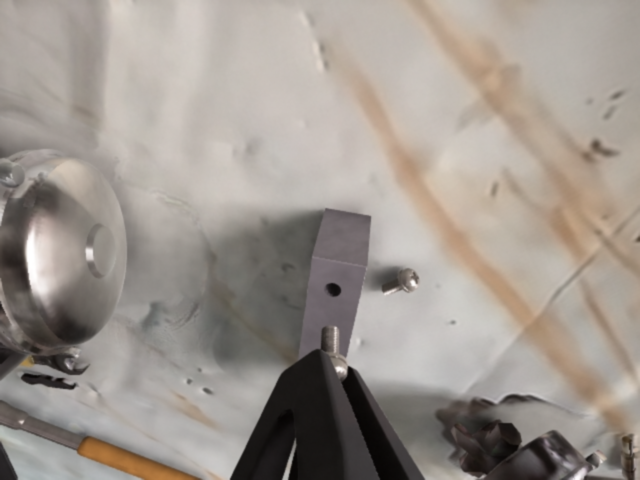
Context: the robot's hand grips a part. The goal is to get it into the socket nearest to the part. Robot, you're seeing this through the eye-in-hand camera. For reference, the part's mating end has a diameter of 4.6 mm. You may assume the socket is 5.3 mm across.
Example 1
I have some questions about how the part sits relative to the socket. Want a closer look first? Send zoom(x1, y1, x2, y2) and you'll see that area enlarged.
zoom(290, 250, 420, 380)
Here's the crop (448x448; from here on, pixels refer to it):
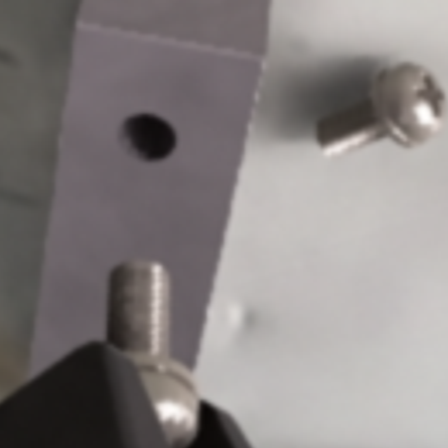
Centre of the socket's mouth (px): (146, 137)
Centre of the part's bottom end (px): (139, 275)
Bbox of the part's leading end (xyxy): [108, 255, 169, 295]
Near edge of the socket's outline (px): (150, 114)
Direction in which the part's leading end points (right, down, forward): [0.04, -0.63, 0.77]
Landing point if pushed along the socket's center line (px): (166, 111)

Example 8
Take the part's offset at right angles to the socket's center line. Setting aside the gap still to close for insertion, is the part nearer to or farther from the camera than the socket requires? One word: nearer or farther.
nearer

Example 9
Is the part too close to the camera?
Yes.

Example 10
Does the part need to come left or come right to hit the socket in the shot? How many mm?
Left, 1 mm

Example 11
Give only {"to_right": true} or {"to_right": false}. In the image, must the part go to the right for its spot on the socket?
{"to_right": false}

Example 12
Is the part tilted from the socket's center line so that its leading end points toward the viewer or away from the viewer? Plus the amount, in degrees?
Toward, 7°
